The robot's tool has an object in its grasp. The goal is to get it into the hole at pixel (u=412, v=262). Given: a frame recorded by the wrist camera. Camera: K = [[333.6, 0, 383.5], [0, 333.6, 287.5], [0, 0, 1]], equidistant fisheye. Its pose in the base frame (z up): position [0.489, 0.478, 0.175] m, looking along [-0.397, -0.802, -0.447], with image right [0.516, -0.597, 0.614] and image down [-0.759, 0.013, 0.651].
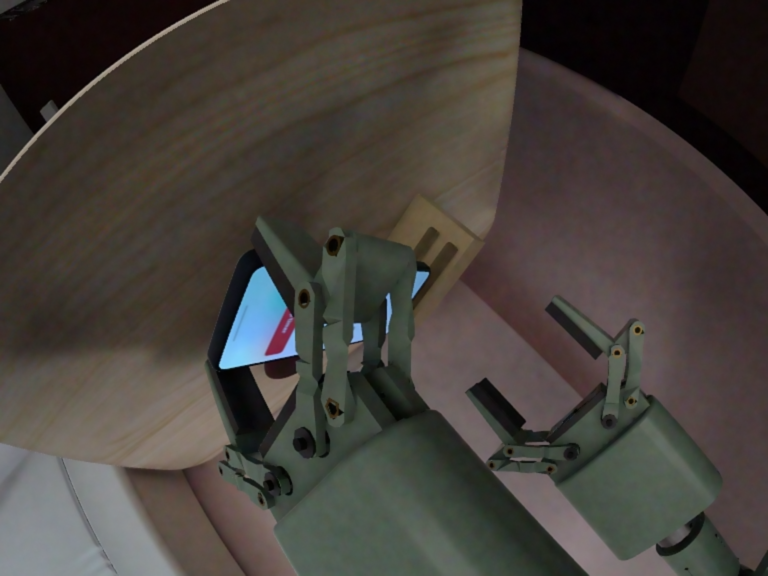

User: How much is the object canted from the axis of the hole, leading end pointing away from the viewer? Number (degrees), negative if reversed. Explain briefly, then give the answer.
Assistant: Leading end at (405, 300)
50 mm back along its center line: (368, 304)
If it were straight, that would be at (367, 303)
The difference has a component of 1.6 px toward the viewer
At about 1.09 px/mm, that's 1.6 / 1.09 = 1.5 mm
Its back end leans asin(1.5 / 50) = 2° that way, so its leading end points away from the viewer
Answer: +2
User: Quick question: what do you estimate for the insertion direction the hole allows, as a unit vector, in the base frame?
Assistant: [0.00, -1.00, 0.00]
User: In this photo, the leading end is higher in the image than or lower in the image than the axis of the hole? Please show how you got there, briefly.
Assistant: Leading end at (405, 300), hole at (412, 262)
Gap along the axis ≈ 30.7 mm
Pushed straight in, it lands at (424, 298)
Its miss has a component of 36.2 px toward the bottom of the picture
Scale that way ≈ 1.09 px/mm
Offset = 36.2 / 1.09 = 33.2 mm
Answer: Lower
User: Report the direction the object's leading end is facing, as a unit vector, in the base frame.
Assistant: [-0.01, -1.00, -0.03]
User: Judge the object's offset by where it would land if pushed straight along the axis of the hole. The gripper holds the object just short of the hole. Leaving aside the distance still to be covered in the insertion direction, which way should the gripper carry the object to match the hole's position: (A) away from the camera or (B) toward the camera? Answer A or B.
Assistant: A
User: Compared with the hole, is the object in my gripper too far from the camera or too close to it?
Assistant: It's too close to the camera.
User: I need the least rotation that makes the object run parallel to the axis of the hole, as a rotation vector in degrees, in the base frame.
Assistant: [-2, 0, 1]
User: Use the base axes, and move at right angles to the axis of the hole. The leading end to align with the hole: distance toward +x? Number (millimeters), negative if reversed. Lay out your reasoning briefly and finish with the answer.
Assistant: Move toward the bottom of the picture ≈ -33.1 mm, along [-0.77, 0.00, 0.63]
Move away from the viewer ≈ 13.1 mm, along [-0.63, 0.00, -0.77]
x: -33.1 × -0.77 + 13.1 × -0.63 = 17.2 mm
Answer: +17.2
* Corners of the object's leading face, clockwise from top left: (423, 264), (432, 272), (389, 333), (381, 325)
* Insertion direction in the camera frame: [0.60, -0.01, 0.80]
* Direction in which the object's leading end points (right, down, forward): [0.57, -0.02, 0.82]
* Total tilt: 2°
